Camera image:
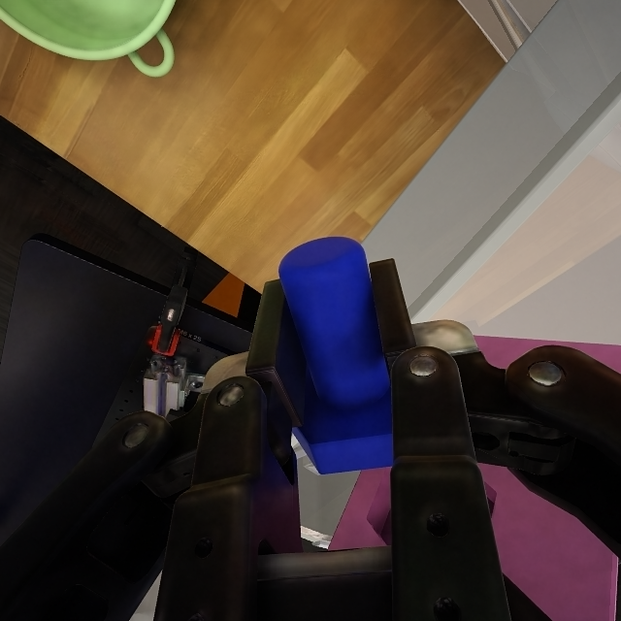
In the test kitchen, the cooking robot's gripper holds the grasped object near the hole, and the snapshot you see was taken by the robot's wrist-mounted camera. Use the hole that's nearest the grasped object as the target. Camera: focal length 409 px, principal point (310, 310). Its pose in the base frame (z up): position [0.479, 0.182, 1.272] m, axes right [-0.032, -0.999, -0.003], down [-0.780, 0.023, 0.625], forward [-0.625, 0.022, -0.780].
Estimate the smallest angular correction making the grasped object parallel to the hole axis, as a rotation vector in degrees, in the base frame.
[3, -7, 10]
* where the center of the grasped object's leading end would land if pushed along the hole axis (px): (411, 495)
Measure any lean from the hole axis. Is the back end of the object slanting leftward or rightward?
It slants rightward.
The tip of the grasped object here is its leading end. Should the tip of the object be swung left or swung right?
It should be swung right.
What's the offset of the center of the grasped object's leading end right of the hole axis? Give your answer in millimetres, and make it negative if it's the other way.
-3.5
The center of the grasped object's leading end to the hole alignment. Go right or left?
right
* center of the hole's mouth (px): (428, 506)
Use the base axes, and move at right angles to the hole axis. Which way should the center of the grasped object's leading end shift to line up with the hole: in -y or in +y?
-y
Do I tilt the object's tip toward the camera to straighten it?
No.
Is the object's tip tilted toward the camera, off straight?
Yes.
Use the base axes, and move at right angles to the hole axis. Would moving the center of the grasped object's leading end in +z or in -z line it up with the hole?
+z
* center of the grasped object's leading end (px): (360, 412)
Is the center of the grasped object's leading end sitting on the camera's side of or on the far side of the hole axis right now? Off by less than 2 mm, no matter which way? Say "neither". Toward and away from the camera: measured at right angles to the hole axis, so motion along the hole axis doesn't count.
far side
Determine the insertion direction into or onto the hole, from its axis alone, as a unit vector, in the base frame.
[-0.92, -0.39, 0.00]
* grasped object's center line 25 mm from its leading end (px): (344, 351)
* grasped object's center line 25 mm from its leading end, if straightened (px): (330, 362)
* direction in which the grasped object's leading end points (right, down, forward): [0.25, 0.83, 0.49]
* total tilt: 13°
